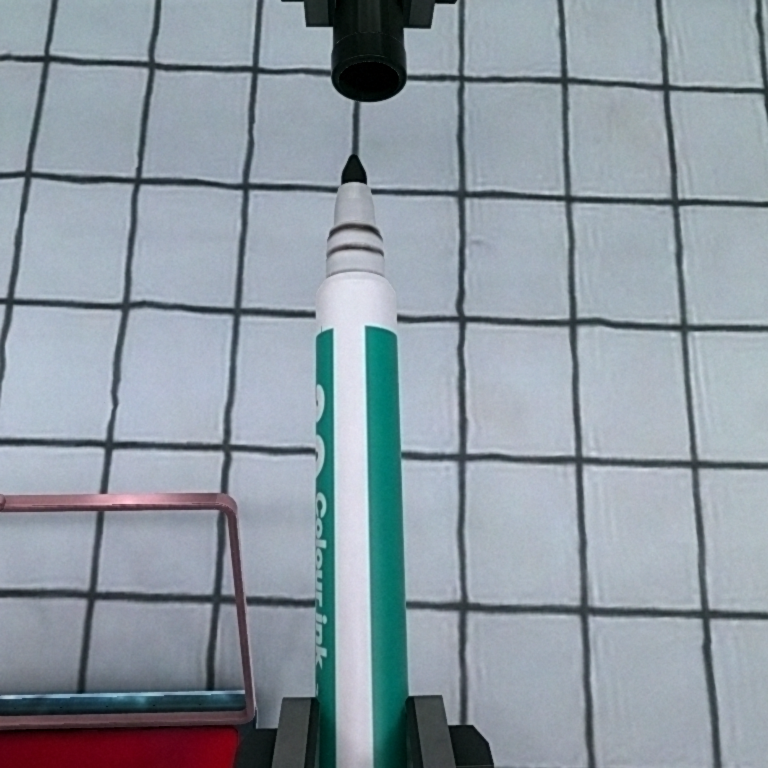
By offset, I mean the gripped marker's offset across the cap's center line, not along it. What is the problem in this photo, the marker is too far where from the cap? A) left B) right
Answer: A
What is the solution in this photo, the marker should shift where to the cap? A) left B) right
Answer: B
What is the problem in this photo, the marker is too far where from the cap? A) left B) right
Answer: A
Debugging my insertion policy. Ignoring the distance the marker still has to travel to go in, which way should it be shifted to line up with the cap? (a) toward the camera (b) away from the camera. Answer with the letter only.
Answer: a
